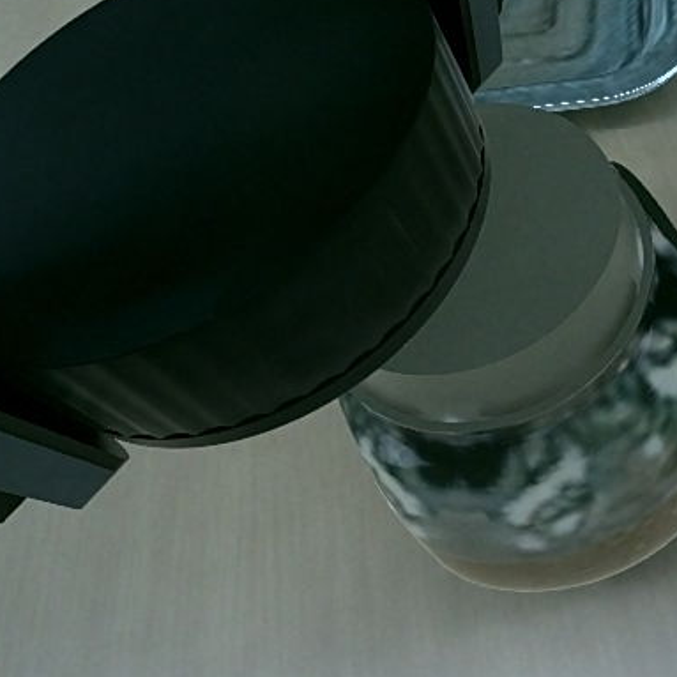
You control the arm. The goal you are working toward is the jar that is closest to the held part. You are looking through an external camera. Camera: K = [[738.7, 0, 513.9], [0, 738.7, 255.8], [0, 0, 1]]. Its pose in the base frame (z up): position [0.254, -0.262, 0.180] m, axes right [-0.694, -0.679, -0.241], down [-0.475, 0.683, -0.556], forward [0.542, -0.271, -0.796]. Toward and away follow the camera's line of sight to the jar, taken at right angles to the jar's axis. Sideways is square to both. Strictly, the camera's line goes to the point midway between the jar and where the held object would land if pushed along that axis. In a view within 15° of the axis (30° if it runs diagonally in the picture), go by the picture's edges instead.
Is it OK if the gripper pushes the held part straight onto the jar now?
Not yet. Shift the held part 2.29 cm right and 0.28 cm away from the camera. Then push it straight on.
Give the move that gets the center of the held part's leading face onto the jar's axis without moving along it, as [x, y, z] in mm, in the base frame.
[-2.7, -22.9, 0.0]
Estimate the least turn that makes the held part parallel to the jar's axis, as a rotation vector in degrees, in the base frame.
[0, 0, 0]
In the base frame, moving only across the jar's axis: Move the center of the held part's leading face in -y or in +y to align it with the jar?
-y
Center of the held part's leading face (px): (259, 215)
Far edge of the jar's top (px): (385, 134)
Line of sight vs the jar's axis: 42°
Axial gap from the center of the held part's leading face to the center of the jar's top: 2.56 cm
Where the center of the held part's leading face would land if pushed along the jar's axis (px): (342, 312)
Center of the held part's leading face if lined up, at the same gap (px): (397, 112)
